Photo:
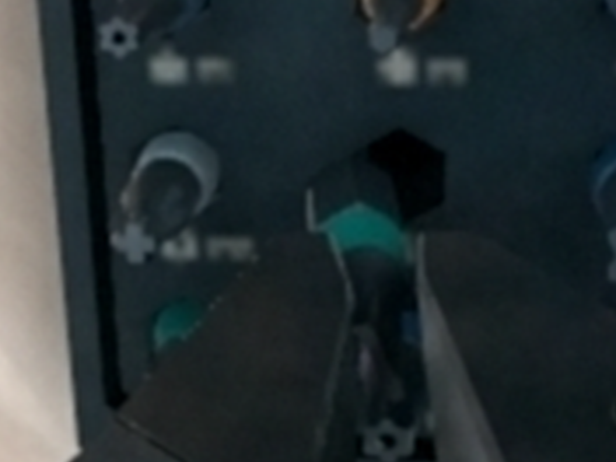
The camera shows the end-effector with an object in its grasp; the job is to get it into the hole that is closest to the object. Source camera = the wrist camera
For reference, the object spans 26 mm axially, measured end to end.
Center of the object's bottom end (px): (348, 194)
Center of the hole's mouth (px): (399, 176)
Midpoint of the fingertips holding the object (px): (365, 321)
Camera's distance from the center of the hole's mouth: 12.2 cm
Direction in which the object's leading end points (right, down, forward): [-0.01, -0.43, 0.90]
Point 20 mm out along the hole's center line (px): (376, 279)
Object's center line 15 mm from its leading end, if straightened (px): (325, 270)
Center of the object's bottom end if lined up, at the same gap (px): (398, 182)
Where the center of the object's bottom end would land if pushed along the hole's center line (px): (350, 188)
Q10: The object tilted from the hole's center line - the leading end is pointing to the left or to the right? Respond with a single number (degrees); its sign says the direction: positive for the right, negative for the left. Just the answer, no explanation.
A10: -11
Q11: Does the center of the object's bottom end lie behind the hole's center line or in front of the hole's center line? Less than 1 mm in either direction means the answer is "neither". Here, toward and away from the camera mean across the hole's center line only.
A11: Behind
